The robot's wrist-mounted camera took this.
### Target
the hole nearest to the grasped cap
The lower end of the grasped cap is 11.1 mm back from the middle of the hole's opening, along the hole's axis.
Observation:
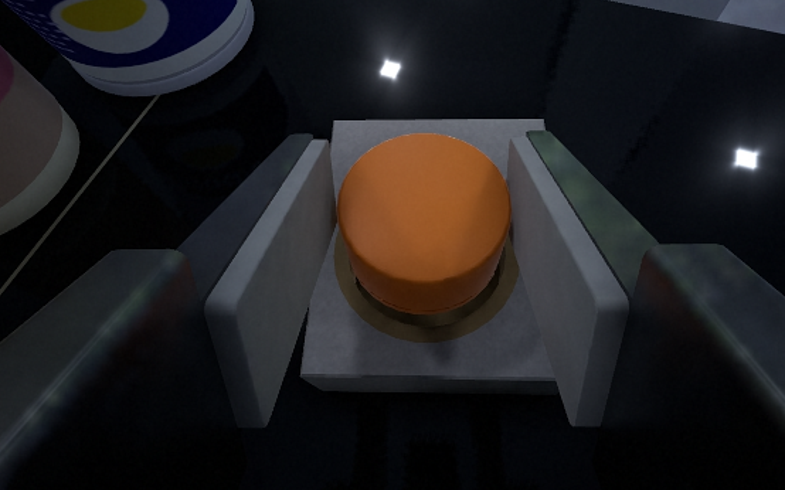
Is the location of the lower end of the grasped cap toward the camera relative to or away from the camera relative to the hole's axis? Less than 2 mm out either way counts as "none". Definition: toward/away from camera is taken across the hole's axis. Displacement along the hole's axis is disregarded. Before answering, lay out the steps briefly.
Lower end at (424, 240), hole at (426, 248)
Gap along the axis ≈ 11.1 mm
Pushed straight in, it lands at (424, 260)
Its miss has a component of 12.0 px toward the camera
Scale that way ≈ 3.91 px/mm
Offset = 12.0 / 3.91 = 3.1 mm
Answer: toward
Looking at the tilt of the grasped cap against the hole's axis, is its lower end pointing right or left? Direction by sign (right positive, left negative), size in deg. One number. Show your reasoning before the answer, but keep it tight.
Lower end at (424, 240)
10 mm back along its center line: (423, 219)
If it were straight, that would be at (423, 219)
The difference has a component of 0.8 px right
At about 5.13 px/mm, that's 0.8 / 5.13 = 0.2 mm
Its top leans asin(0.2 / 10) = 1° that way, so its lower end points left
Answer: -1
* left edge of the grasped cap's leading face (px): (348, 243)
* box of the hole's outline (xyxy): [348, 182, 505, 326]
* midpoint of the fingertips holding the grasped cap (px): (419, 180)
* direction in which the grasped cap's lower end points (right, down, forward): [0.02, 0.48, 0.87]
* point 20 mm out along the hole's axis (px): (425, 208)
